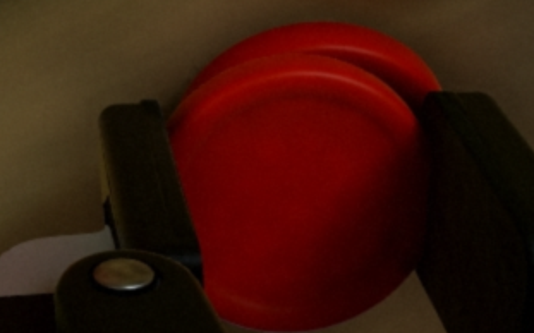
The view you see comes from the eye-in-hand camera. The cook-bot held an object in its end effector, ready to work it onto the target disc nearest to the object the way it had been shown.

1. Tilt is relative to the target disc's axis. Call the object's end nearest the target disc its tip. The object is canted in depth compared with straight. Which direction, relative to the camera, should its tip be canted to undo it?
Toward the camera

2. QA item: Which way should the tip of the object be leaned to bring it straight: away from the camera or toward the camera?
The tip should be leaned 15° toward the camera.

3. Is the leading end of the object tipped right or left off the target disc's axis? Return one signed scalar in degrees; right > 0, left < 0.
-5

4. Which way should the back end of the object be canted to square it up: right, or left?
It should be canted left.
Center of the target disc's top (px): (313, 161)
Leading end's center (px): (286, 185)
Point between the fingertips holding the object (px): (286, 174)
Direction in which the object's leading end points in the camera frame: [-0.01, -0.34, 0.94]
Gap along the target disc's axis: 4.2 mm
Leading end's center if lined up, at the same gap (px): (319, 185)
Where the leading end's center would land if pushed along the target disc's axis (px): (281, 161)
